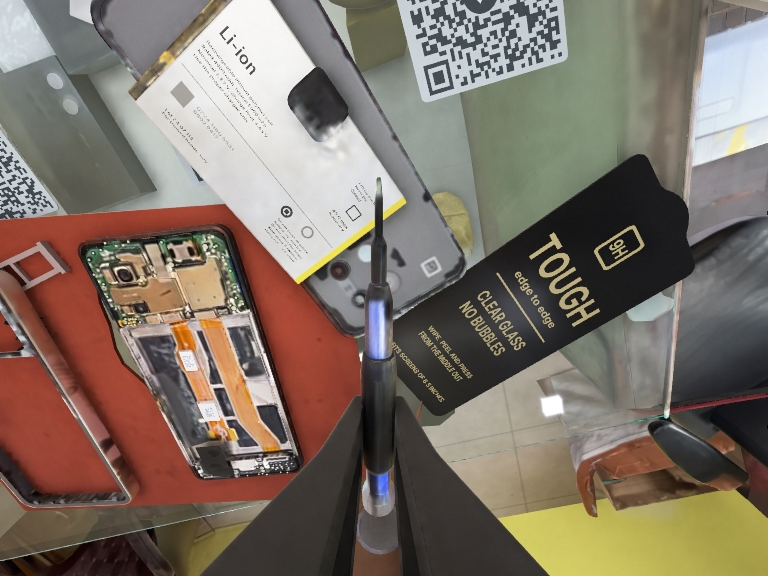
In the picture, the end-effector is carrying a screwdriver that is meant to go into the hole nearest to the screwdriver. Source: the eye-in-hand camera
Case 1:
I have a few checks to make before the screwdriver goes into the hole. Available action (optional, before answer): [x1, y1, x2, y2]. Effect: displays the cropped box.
[290, 380, 460, 550]
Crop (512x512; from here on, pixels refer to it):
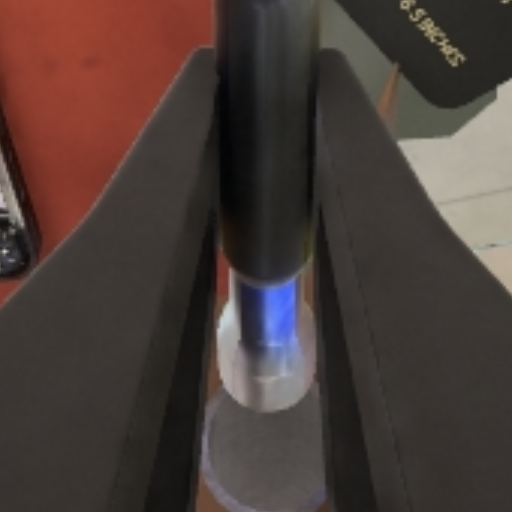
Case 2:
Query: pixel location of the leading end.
[267, 363]
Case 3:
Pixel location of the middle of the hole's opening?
[271, 439]
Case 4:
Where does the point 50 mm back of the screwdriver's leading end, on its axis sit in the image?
[266, 57]
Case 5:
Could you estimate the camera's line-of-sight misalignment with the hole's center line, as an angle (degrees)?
29.2°
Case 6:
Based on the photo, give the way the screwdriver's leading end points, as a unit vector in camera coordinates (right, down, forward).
[0.00, 0.92, 0.39]
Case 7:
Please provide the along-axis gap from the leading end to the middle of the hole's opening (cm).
1.2 cm
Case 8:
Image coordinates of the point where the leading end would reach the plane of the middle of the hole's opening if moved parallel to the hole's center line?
[267, 424]
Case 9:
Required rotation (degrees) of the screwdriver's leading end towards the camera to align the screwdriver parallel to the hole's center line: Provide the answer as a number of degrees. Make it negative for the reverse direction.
0.3
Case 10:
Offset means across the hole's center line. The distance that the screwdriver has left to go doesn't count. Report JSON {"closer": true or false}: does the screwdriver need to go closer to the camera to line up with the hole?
{"closer": true}
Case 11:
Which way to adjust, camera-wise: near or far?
Near.
